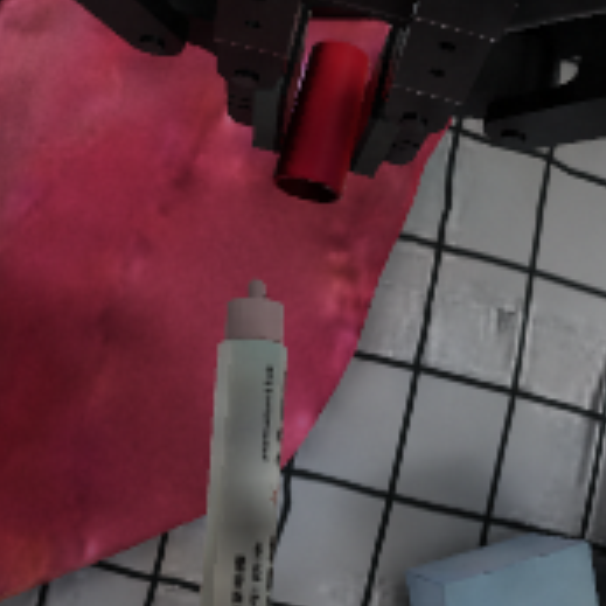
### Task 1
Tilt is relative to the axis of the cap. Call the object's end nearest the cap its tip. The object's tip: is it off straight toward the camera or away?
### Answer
Away, by 5°.
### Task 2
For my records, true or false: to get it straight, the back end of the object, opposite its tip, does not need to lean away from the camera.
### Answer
False
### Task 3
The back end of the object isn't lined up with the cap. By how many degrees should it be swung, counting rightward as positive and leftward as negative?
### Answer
-11°
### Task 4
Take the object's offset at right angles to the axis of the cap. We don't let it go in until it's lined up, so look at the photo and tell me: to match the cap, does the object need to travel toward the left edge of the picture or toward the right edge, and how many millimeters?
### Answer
Toward the right edge, 5.8 mm
